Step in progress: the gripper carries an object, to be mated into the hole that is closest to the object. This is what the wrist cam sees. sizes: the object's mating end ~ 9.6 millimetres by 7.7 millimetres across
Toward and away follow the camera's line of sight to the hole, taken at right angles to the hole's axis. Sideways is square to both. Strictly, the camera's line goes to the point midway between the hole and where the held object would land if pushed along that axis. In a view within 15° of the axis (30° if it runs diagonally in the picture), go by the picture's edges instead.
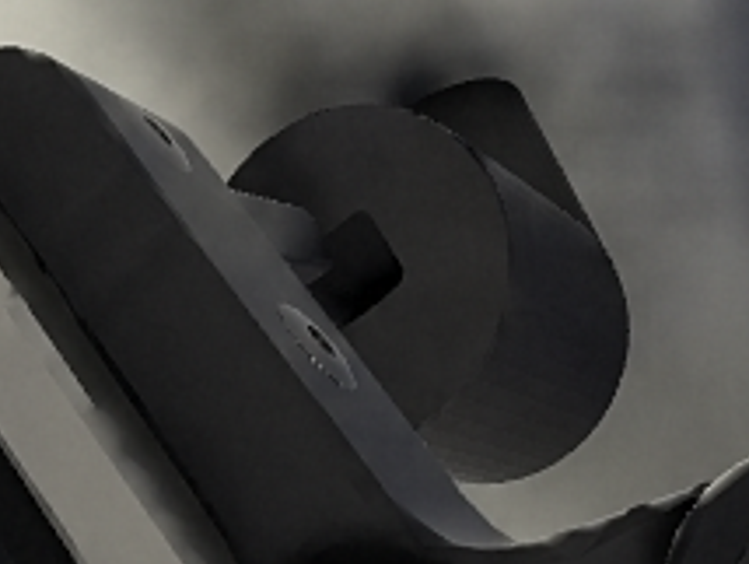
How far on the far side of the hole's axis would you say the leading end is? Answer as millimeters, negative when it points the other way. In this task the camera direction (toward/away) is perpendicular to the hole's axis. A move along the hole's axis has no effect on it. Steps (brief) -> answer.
Leading end at (288, 256), hole at (344, 274)
Gap along the axis ≈ 10.4 mm
Pushed straight in, it lands at (330, 274)
Its miss has a component of 12.7 px to the far side
Scale that way ≈ 7.88 px/mm
Offset = 12.7 / 7.88 = 1.6 mm
Answer: 1.6
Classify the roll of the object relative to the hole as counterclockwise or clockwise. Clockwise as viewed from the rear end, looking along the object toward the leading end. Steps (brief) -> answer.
Across its leading end, its midline runs from (272, 225) to (305, 287)
Matched to the hole, that would run from (269, 227) to (308, 284)
So it's rolled about 6° clockwise
Answer: Clockwise
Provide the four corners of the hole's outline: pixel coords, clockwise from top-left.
(280, 270), (364, 205), (410, 278), (323, 344)
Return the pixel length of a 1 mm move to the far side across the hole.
7.9
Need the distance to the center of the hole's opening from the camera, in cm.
19.7 cm
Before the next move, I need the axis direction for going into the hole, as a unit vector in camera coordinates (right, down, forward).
[0.41, 0.14, 0.90]
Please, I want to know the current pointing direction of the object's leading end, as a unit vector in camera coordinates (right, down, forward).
[0.22, -0.03, 0.98]
